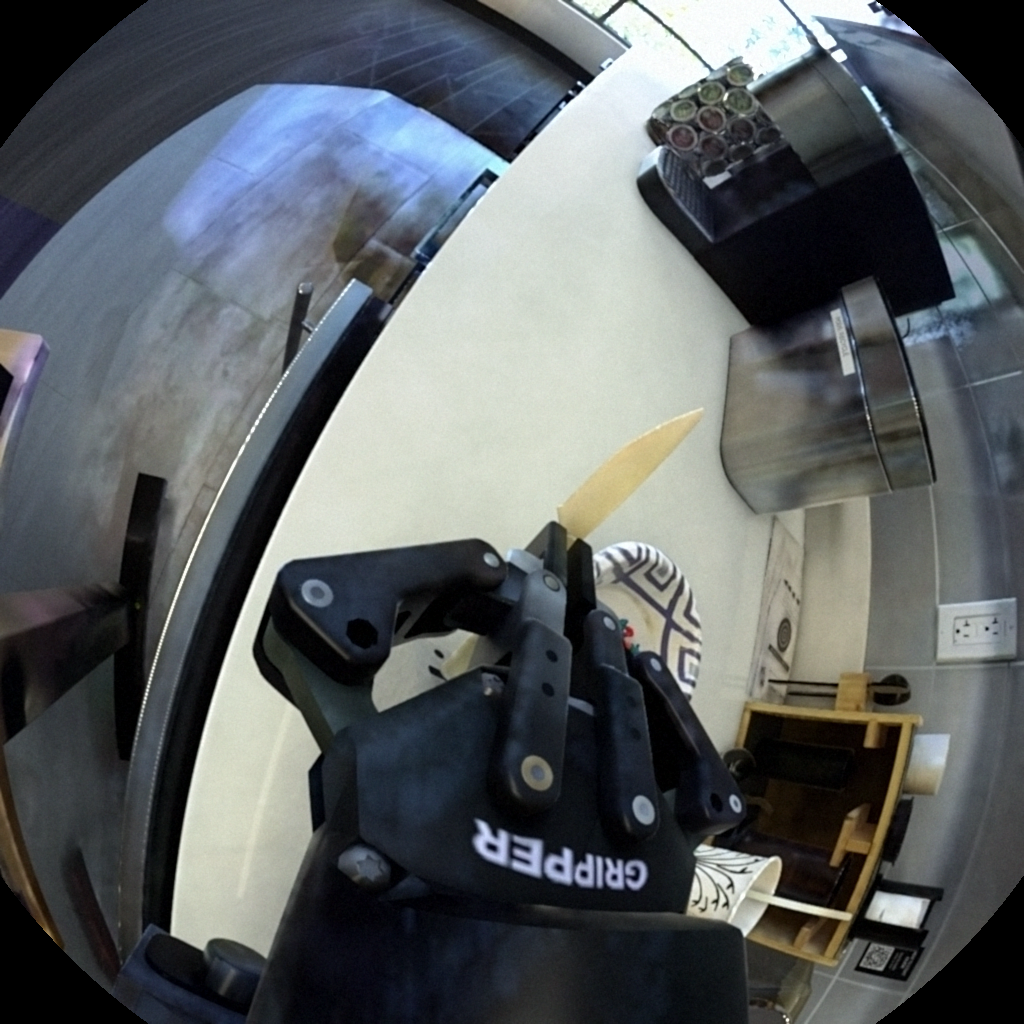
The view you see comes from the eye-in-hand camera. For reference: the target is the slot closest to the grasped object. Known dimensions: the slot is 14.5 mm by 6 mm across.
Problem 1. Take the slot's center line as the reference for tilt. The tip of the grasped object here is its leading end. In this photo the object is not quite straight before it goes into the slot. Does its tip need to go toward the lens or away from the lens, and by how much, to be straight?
Toward the lens, 5°

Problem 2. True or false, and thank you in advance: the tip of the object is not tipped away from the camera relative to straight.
False

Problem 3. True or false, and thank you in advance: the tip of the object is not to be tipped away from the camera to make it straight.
True

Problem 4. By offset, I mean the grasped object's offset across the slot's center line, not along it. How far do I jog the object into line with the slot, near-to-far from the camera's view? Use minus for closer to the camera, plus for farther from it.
+3.6 mm

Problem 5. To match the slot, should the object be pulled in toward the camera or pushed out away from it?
Pushed out

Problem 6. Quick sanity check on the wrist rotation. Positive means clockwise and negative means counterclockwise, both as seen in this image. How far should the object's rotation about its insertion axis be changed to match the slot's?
-19°

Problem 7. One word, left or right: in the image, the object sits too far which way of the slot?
right

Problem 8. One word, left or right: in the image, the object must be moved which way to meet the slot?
left

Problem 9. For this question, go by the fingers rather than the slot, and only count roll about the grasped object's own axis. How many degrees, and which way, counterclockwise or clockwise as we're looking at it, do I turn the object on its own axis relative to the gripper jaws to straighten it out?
6 degrees counterclockwise

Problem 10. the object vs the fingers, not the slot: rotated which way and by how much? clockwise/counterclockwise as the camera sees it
clockwise, 6°
